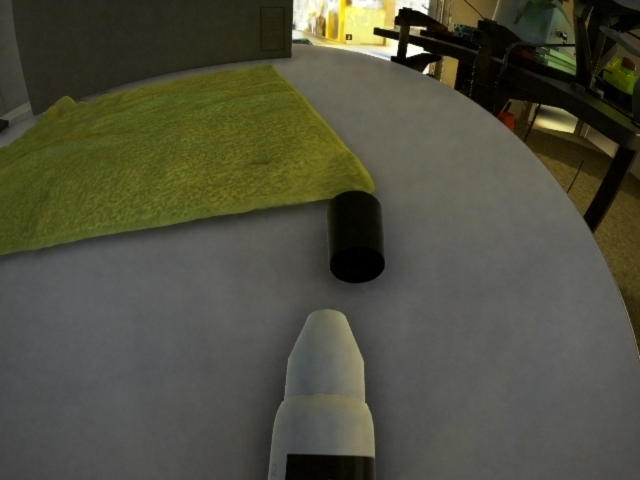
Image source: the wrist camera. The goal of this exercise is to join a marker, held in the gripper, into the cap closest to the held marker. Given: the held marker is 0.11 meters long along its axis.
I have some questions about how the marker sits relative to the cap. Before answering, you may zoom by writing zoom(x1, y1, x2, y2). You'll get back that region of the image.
zoom(210, 90, 600, 480)
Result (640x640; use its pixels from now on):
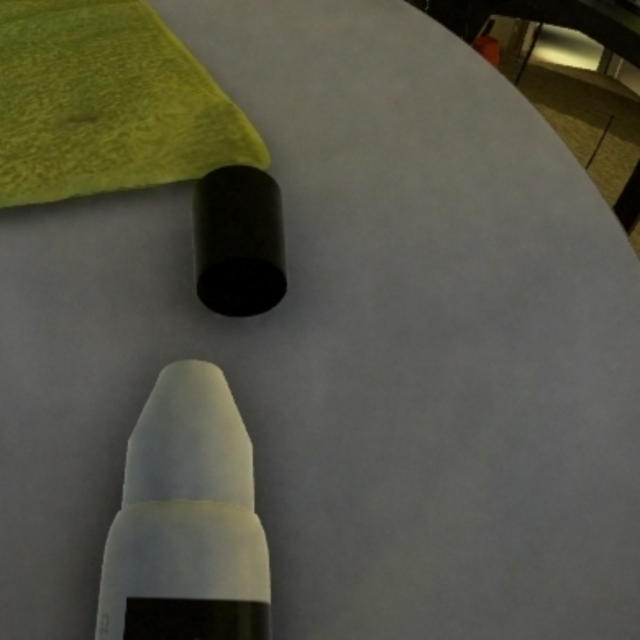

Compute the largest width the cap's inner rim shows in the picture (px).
90 px

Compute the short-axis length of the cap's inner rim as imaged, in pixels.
60 px

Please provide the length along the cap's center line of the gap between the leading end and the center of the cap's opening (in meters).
0.021 m

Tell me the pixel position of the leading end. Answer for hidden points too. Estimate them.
(191, 376)

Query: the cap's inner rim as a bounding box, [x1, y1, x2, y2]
[197, 255, 286, 316]

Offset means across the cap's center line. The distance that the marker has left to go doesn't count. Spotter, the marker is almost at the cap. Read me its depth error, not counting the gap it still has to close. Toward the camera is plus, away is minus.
+6 mm

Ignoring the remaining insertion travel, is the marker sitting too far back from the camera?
No.

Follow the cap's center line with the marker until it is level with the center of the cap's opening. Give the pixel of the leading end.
(195, 263)

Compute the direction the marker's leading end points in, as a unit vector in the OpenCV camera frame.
[0.04, -0.68, 0.73]

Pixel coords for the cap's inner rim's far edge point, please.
(240, 316)

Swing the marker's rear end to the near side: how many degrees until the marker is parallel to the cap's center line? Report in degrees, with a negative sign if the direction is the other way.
0.2

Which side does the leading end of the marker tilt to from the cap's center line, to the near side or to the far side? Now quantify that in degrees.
Near side, 0.2°

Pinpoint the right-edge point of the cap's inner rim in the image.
(286, 286)

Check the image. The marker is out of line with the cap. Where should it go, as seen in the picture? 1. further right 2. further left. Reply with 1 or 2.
1

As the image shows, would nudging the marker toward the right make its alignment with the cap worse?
No

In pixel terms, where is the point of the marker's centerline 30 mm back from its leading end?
(184, 619)

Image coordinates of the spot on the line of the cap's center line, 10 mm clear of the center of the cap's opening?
(244, 337)

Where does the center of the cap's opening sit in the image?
(241, 287)
